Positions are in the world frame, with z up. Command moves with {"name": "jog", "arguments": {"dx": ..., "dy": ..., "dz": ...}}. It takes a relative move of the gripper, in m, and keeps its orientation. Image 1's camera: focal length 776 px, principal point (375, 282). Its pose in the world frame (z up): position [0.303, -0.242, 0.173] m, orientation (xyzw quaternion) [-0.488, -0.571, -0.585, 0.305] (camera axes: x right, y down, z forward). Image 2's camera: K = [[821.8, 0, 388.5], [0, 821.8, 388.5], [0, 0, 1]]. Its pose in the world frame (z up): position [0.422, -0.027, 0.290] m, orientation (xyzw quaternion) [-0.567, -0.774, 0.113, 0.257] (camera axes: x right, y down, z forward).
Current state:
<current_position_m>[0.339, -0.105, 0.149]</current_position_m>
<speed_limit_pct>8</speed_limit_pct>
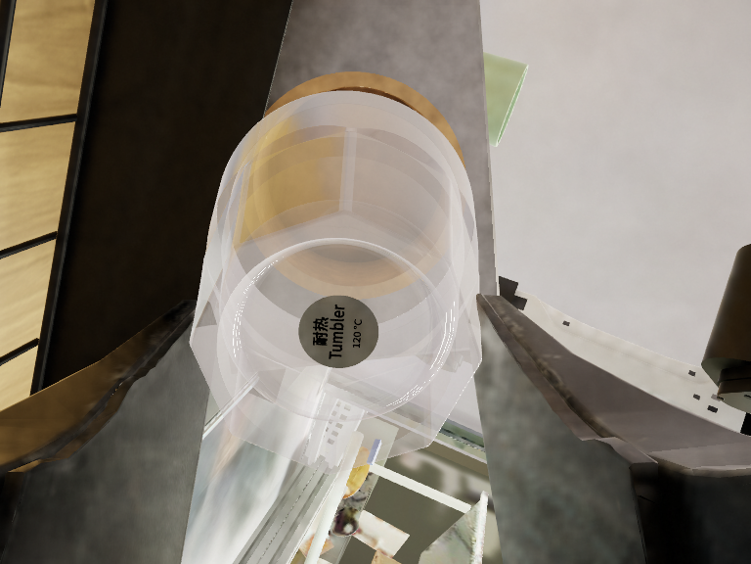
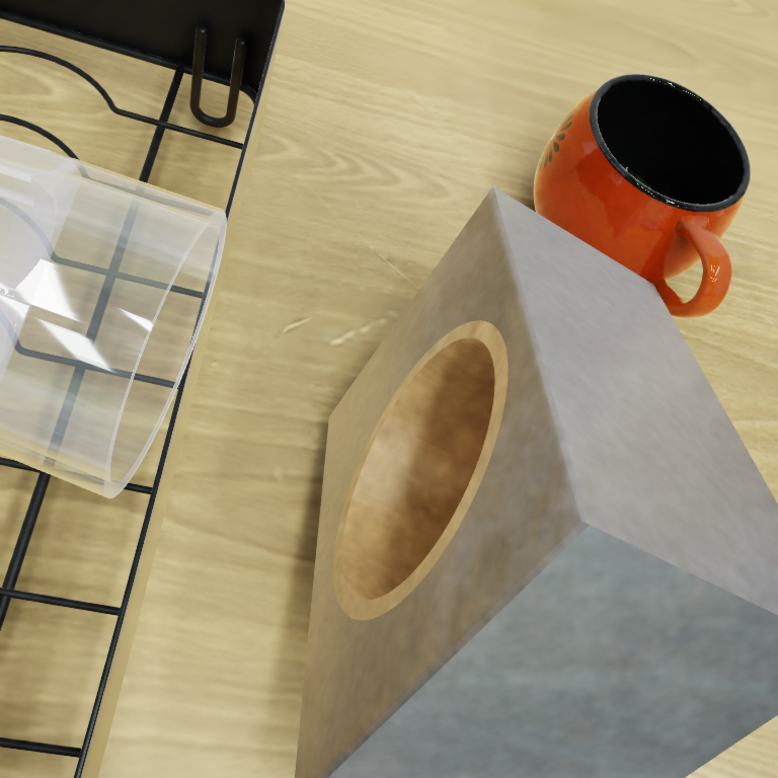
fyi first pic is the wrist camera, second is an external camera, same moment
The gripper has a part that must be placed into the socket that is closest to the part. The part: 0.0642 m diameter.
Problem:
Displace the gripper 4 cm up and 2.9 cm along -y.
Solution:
{"name": "jog", "arguments": {"dx": 0.000, "dy": -0.029, "dz": 0.040}}
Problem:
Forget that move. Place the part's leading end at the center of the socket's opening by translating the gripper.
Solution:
{"name": "jog", "arguments": {"dx": -0.001, "dy": 0.060, "dz": -0.013}}
